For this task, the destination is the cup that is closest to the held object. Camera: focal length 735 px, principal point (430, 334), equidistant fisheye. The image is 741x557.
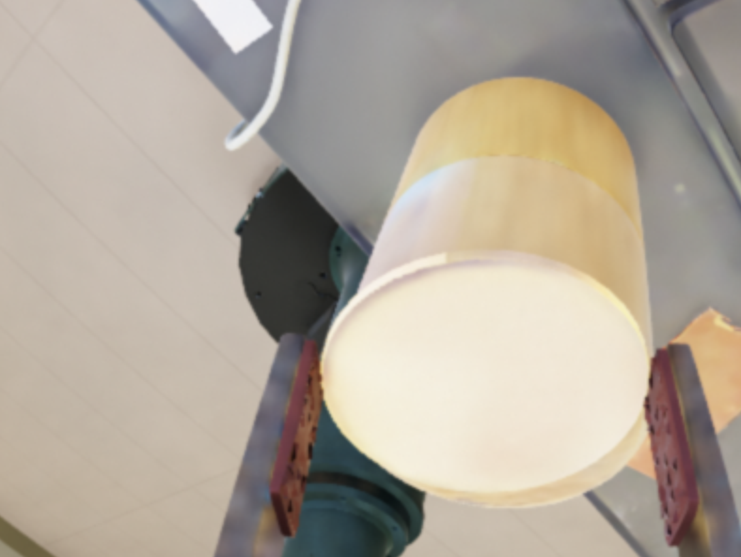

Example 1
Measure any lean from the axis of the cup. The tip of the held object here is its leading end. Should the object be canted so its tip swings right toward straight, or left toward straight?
Right

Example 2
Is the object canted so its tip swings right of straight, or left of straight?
Left

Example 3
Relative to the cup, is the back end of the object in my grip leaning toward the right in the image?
Yes

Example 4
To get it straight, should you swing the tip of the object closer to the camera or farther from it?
closer

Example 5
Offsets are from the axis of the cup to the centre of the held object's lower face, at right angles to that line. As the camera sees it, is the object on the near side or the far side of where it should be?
the near side

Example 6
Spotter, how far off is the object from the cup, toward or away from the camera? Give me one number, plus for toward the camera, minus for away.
+25.0 mm

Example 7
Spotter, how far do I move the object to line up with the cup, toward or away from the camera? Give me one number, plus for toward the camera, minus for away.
-25.0 mm
